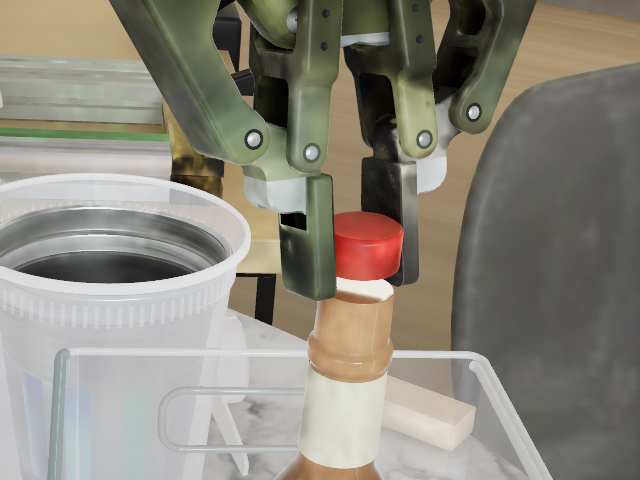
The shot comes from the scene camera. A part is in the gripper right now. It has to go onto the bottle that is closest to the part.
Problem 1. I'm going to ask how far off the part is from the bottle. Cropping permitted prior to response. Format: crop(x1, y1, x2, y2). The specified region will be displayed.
crop(270, 200, 420, 350)
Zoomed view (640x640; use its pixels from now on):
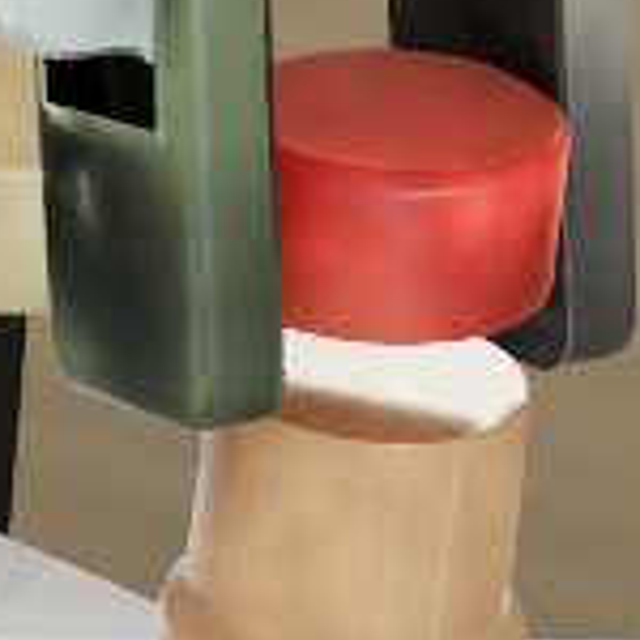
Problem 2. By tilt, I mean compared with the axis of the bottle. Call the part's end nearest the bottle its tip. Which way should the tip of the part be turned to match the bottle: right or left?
Left
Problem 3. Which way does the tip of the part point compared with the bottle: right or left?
Right
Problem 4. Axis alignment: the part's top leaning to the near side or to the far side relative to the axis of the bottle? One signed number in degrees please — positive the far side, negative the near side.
0
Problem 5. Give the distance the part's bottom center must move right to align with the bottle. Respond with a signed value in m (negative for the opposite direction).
0.0002
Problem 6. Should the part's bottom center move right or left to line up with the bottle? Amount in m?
0.0002 m right
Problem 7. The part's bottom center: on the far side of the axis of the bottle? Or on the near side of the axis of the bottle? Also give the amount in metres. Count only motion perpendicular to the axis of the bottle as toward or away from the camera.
0.0029 m to the far side
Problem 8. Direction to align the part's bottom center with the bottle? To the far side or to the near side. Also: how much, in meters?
0.0029 m to the near side
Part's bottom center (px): [379, 272]
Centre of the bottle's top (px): [371, 373]
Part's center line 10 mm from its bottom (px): [386, 140]
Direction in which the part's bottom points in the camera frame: [-0.04, 0.92, 0.38]
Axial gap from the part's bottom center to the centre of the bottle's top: 0.0064 m
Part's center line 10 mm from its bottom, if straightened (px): [393, 141]
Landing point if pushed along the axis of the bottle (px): [370, 355]
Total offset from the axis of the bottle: 0.0029 m
